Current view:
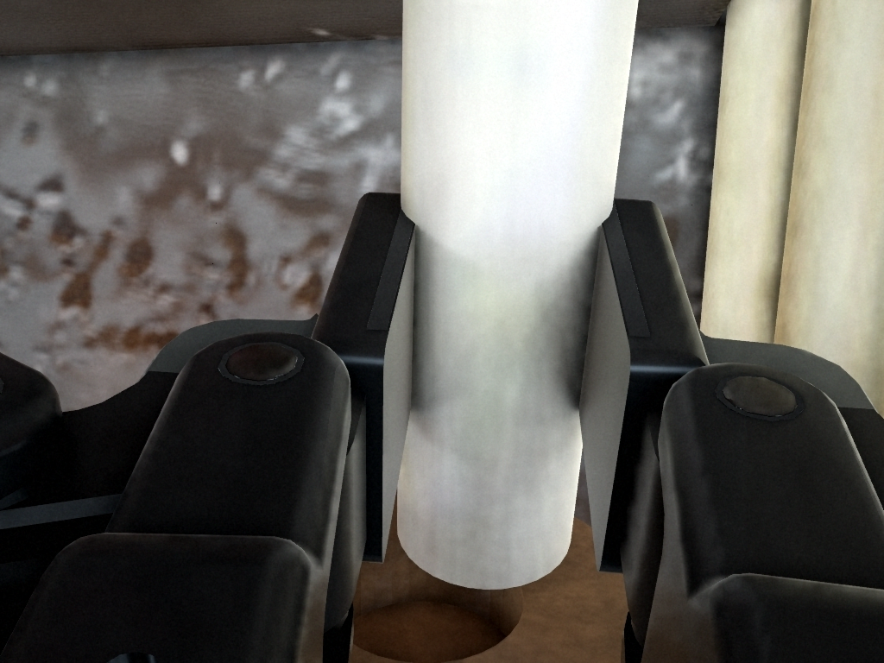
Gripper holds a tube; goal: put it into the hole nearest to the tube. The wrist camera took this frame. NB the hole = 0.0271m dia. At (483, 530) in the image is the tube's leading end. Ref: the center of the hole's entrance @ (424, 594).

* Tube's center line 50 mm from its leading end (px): (509, 151)
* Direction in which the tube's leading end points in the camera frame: [-0.03, 0.88, 0.47]
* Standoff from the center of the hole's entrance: 12.7 mm
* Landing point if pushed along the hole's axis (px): (479, 612)
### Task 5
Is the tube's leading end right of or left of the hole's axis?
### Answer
Right
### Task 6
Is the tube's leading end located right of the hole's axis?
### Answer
Yes
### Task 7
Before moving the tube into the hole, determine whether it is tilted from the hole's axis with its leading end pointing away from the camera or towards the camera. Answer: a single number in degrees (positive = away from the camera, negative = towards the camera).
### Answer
+7
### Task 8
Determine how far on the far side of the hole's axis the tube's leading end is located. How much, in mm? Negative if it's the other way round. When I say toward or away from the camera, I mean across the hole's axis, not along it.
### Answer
-3.2
